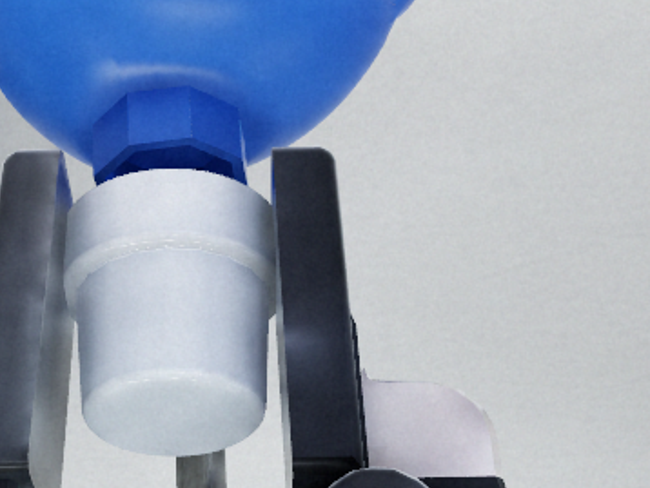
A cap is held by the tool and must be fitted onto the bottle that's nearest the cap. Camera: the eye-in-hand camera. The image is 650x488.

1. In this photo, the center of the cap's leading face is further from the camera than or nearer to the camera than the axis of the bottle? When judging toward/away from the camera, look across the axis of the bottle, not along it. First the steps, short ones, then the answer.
Leading end at [171, 231], bottle at [171, 186]
Gap along the axis ≈ 12.3 mm
Pushed straight on, it lands at [168, 145]
Its miss has a component of 41.0 px nearer to the camera
Scale that way ≈ 4.85 px/mm
Offset = 41.0 / 4.85 = 8.5 mm
Answer: Nearer
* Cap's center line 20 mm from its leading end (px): [174, 388]
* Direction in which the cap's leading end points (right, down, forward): [-0.01, -0.79, 0.62]
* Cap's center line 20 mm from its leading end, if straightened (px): [177, 389]
